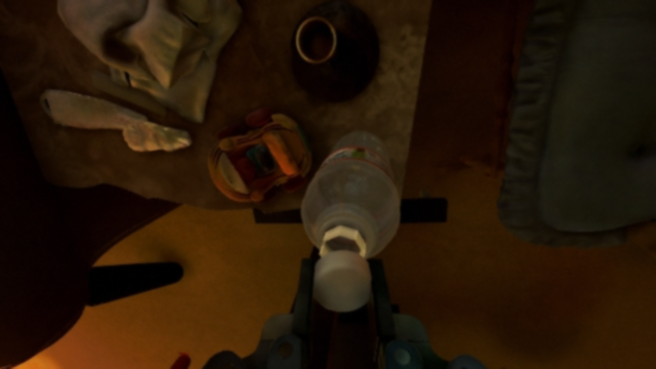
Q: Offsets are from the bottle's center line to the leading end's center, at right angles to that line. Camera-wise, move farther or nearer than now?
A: Nearer
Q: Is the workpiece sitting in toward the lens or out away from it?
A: out
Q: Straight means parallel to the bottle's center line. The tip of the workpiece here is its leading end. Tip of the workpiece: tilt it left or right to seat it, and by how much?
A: Right by 8°
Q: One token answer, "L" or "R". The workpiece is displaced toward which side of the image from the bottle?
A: R
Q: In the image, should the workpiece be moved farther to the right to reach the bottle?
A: No
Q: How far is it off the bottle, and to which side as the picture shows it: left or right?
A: 2 mm to the right
